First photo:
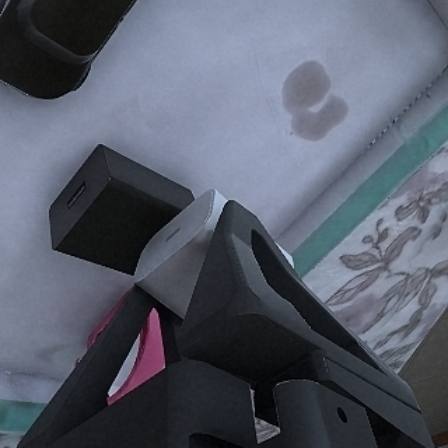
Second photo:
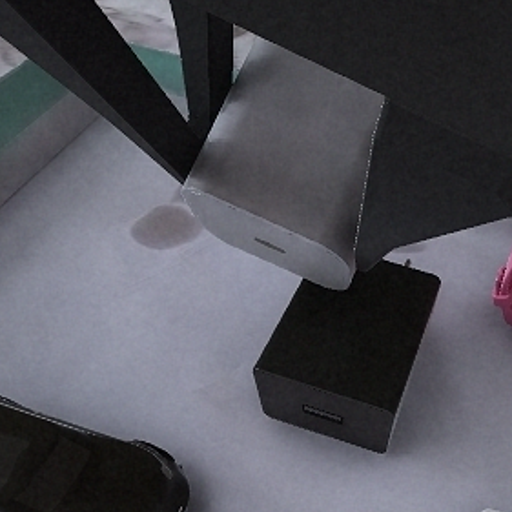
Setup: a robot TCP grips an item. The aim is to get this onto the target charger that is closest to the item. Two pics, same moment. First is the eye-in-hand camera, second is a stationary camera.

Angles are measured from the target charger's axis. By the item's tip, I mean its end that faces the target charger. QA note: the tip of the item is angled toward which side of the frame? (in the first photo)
Right
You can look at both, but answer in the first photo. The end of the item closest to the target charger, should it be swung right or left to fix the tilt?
It should be swung left.
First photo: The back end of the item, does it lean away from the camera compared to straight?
No
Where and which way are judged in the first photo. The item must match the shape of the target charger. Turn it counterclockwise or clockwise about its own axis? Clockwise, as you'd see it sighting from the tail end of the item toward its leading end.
counterclockwise
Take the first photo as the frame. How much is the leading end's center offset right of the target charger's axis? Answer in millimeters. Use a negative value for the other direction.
30.9
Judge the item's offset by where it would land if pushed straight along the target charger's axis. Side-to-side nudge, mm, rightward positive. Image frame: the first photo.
-30.9 mm
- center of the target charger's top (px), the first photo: [133, 238]
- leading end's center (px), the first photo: [217, 245]
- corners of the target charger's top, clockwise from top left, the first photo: [110, 180], [206, 226], [152, 284], [52, 250]
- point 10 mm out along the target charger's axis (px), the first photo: [138, 254]
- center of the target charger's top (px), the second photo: [353, 317]
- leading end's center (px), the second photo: [306, 200]
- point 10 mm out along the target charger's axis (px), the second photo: [355, 293]
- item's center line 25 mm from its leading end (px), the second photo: [301, 145]
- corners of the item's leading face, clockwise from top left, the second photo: [278, 109], [391, 162], [334, 291], [216, 239]
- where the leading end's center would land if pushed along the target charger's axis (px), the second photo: [309, 246]
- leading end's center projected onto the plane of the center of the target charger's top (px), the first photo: [204, 218]
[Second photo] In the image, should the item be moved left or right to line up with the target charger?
Right
